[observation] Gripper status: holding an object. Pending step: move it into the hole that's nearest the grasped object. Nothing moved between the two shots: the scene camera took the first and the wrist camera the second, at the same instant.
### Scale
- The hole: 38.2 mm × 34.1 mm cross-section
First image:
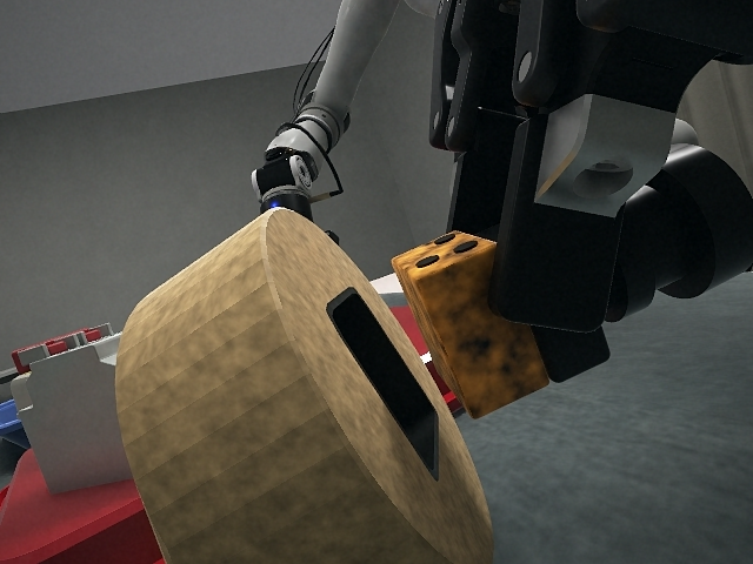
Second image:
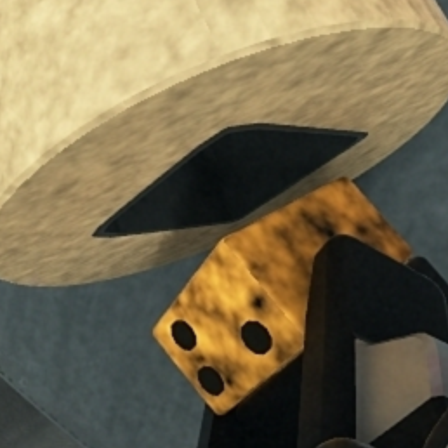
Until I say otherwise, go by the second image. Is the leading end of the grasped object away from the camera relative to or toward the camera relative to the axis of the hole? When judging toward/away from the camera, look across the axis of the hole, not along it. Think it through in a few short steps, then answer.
The second image: leading end at (249, 251), hole at (234, 183)
The first image: leading end at (427, 334), hole at (389, 369)
Let g be the gap along the axis, d the offset away from the second image's camera, and s the offset to the right in the second image
s ≈ -2.3 mm
In the second image it looks 11.2 mm out along the axis: 0.96 g + 0.28 d = 11.2
In the first image it looks -2.3 mm across the axis (down is positive): 0.91 d + 0.42 s = -2.3
Solving: g = 12.1 mm, d = -1.5 mm
Final answer: toward
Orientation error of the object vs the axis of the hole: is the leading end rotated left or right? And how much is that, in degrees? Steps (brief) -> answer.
Leading end at (249, 251)
10 mm back along its center line: (287, 297)
If it were straight, that would be at (273, 305)
The difference has a component of 16.7 px right
At about 6.1 px/mm, that's 16.7 / 6.1 = 2.7 mm
Its back end leans asin(2.7 / 10) = 16° that way, so its leading end points left
Final answer: left, 16°
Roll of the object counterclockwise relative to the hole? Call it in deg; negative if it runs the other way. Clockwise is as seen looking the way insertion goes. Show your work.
Across its leading end, its midline runs from (213, 293) to (291, 200)
Matched to the hole, that would run from (204, 298) to (300, 196)
So it's rolled about 11° counterclockwise
Final answer: 11
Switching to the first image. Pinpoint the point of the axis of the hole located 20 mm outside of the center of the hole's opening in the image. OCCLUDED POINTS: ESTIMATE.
(463, 324)
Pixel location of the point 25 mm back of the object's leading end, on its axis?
(527, 288)
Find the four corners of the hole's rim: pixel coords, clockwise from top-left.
(328, 314), (355, 290), (434, 410), (433, 474)
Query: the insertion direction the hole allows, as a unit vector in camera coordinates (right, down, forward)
[-0.83, 0.53, 0.17]
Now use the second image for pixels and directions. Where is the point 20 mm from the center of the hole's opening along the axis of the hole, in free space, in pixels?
(281, 289)
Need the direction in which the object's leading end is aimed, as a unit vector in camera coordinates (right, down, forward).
[-0.64, -0.74, 0.21]
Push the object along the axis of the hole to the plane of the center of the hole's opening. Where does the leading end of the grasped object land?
(220, 186)
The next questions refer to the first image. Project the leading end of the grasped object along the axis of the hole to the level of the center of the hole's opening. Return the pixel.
(382, 361)
